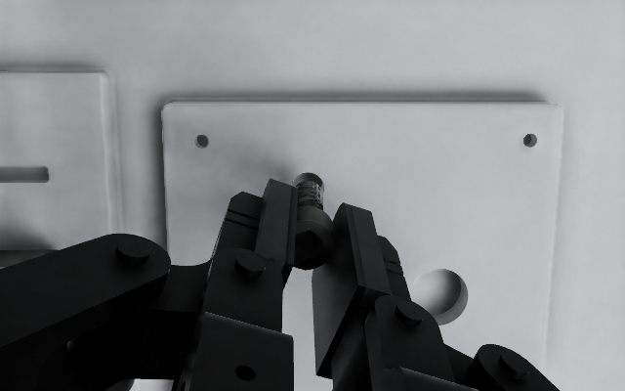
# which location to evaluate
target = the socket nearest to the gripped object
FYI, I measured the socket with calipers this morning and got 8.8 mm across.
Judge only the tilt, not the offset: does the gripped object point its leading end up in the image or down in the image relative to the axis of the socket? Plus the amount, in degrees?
Up, 13°
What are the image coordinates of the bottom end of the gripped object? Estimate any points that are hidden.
(307, 194)
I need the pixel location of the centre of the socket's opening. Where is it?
(307, 188)
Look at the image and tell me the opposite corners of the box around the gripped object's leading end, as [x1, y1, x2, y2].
[291, 180, 322, 208]
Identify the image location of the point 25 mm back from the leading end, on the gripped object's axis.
(306, 239)
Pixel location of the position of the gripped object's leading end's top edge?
(307, 180)
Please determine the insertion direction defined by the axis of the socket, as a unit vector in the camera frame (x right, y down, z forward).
[-0.02, -0.19, 0.98]
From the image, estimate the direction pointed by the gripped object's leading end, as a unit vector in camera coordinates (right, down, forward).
[0.00, -0.41, 0.91]
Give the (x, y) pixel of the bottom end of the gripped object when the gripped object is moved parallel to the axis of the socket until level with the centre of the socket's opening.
(306, 188)
